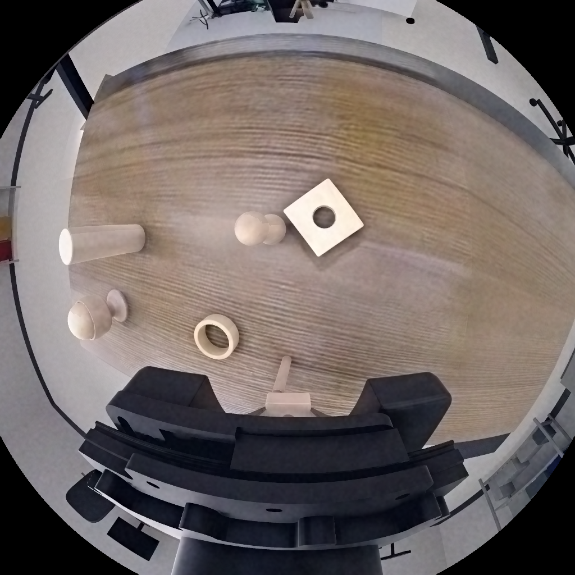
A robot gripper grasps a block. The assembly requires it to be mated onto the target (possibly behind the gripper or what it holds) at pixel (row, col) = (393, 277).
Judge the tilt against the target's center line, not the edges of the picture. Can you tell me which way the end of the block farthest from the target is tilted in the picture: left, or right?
Right

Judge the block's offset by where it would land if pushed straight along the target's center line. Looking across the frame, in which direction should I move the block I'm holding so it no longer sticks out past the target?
To the left.

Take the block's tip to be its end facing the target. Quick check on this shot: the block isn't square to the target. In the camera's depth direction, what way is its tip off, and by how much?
Away from the camera, 14°

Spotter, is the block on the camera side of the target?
No

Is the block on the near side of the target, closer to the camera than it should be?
No

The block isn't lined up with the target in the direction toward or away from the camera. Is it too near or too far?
Too far
